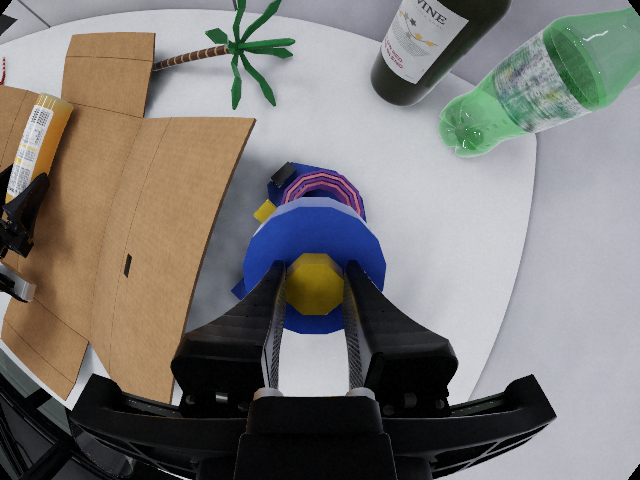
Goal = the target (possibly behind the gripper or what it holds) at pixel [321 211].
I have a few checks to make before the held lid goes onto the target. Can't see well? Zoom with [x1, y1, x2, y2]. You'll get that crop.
[170, 110, 430, 370]
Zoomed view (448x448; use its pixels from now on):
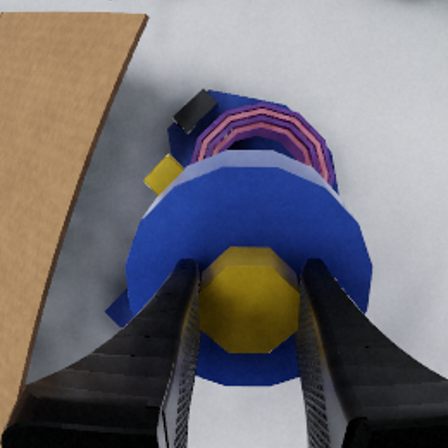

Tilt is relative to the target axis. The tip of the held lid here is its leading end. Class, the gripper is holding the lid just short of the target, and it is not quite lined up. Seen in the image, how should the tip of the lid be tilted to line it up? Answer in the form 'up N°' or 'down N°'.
down 16.6°

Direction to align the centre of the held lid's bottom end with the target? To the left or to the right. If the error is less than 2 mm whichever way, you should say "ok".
Right

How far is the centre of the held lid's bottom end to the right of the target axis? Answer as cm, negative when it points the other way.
-0.78

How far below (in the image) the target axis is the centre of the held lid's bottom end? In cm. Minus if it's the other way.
+2.93
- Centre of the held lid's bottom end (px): (248, 254)
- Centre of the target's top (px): (261, 175)
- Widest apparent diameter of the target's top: 147 px
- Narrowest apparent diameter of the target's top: 144 px
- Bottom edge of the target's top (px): (261, 249)
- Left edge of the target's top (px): (187, 175)
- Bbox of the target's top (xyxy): [188, 103, 333, 248]
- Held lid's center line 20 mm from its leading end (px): (249, 279)
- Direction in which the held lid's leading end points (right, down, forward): [-0.02, -0.32, 0.95]

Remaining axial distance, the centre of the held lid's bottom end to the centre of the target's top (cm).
Unclear when looking along the axis: probably 2.90 to 4.90 cm. A look from the side would help.
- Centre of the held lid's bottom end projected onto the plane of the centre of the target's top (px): (243, 244)
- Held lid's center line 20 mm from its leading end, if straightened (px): (252, 261)
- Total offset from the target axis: 3.03 cm
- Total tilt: 16.9°
